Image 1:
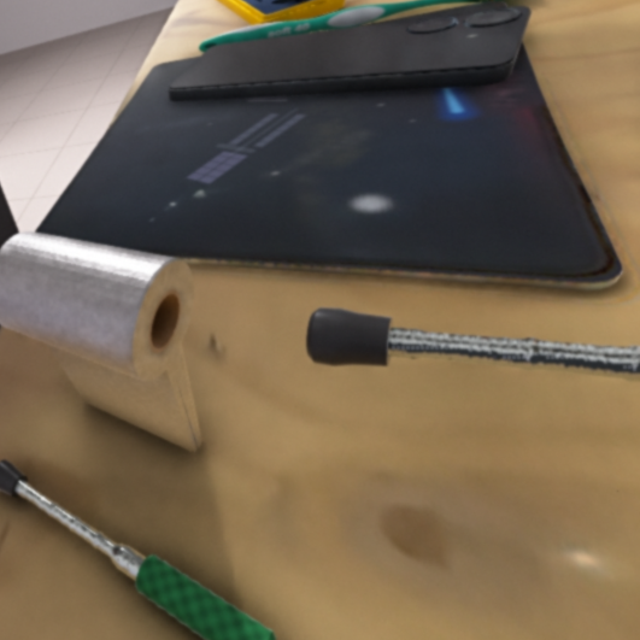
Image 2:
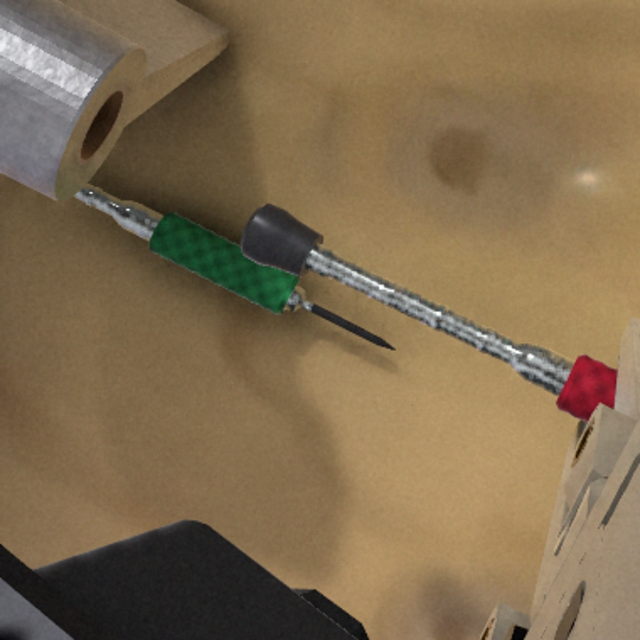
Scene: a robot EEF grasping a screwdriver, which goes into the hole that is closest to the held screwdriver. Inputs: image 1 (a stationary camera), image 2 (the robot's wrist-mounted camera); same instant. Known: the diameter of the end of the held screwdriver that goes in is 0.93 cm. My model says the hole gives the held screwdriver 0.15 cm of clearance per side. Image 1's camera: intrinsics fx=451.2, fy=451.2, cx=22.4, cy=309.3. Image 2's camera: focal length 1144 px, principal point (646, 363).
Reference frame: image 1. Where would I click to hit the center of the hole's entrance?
(165, 321)
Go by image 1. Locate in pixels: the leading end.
(312, 335)
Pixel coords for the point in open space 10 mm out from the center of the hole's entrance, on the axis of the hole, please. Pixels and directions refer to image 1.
(211, 334)
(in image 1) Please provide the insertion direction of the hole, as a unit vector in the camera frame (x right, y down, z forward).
[-0.72, -0.25, 0.64]
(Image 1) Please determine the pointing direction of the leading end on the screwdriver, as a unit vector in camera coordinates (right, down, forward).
[-0.72, -0.06, 0.69]
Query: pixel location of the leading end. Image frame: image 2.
(253, 227)
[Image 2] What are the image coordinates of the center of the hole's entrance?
(102, 125)
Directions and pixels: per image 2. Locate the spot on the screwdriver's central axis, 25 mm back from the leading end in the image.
(399, 298)
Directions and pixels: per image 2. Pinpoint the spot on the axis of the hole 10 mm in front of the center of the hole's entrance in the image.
(163, 157)
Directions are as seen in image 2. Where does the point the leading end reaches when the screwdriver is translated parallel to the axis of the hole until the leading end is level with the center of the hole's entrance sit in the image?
(81, 137)
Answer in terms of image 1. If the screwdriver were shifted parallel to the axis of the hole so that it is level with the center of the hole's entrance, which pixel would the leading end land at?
(159, 297)
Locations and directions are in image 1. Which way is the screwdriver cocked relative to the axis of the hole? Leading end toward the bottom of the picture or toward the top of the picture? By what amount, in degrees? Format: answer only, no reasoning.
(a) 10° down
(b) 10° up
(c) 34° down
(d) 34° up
a
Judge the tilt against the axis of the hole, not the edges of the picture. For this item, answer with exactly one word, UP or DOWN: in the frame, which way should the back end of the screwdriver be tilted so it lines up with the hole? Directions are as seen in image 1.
DOWN
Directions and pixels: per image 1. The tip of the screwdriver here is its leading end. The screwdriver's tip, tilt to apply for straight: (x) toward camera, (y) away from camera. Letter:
x
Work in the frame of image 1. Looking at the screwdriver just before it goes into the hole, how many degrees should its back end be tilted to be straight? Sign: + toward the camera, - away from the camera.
-4°
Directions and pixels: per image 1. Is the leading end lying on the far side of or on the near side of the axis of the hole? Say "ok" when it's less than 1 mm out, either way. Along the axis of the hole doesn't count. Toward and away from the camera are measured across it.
Near side
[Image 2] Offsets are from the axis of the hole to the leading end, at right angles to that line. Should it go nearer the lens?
No
